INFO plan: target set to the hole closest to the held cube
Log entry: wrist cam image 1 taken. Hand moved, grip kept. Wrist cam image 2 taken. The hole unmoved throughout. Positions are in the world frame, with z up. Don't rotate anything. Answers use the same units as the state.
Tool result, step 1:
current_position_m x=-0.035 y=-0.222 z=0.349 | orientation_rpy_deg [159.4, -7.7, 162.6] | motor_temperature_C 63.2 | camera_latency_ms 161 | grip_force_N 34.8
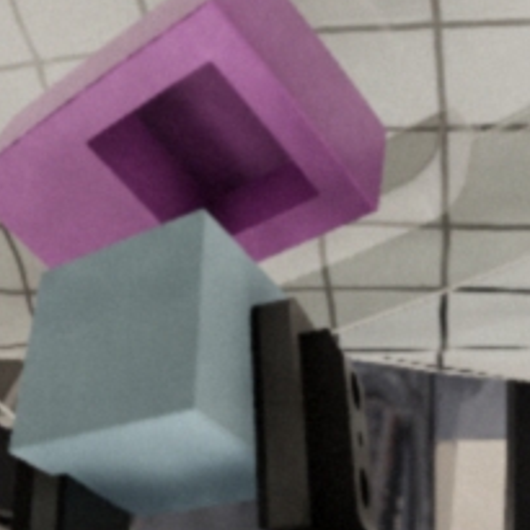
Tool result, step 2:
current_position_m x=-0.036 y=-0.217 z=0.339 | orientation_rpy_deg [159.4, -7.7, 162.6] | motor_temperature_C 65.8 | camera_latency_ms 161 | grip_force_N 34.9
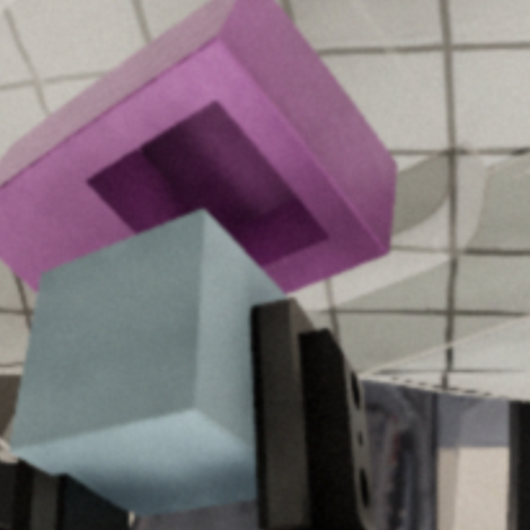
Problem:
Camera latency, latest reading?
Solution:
161 ms

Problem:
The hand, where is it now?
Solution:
x=-0.036 y=-0.217 z=0.339

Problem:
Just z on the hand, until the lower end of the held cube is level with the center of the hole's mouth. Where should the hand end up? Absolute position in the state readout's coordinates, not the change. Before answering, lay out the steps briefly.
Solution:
Now at x=-0.036 y=-0.217 z=0.339
Move by x=0.000 y=0.000 z=-0.023
x: -0.036 + 0.000 = -0.036
y: -0.217 + 0.000 = -0.217
z: 0.339 - 0.023 = 0.316
So: x=-0.036 y=-0.217 z=0.316

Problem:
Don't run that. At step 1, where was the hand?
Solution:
x=-0.035 y=-0.222 z=0.349
